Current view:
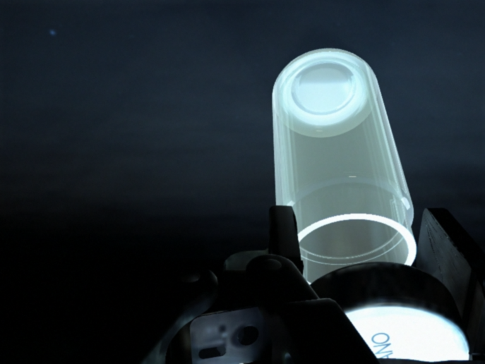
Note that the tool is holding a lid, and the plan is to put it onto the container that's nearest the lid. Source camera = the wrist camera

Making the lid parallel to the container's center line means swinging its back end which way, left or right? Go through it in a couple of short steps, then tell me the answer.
Leading end at (370, 321)
10 mm back along its center line: (377, 352)
If it were straight, that would be at (376, 356)
The difference has a component of 1.1 px right
At about 4.04 px/mm, that's 1.1 / 4.04 = 0.3 mm
Its back end leans asin(0.3 / 10) = 2° that way, so its leading end points left
Final answer: Left

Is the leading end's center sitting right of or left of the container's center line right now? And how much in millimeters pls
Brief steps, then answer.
Leading end at (370, 321), container at (350, 257)
Gap along the axis ≈ 21.9 mm
Pushed straight on, it lands at (359, 256)
Its miss has a component of 9.8 px right
Scale that way ≈ 3.43 px/mm
Offset = 9.8 / 3.43 = 2.9 mm
Final answer: 2.9 mm right

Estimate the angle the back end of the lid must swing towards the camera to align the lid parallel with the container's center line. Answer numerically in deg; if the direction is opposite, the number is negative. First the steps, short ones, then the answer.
Leading end at (370, 321)
10 mm back along its center line: (377, 352)
If it were straight, that would be at (376, 356)
The difference has a component of 3.0 px towards the camera
At about 1.98 px/mm, that's 3.0 / 1.98 = 1.5 mm
Its back end leans asin(1.5 / 10) = 9° that way, so its leading end points away from the camera
Final answer: -9

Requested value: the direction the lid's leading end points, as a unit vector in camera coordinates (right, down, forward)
[0.03, -0.57, 0.82]

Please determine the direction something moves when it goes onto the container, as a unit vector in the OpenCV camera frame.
[0.02, -0.69, 0.72]

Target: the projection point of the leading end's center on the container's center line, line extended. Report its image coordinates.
(359, 322)
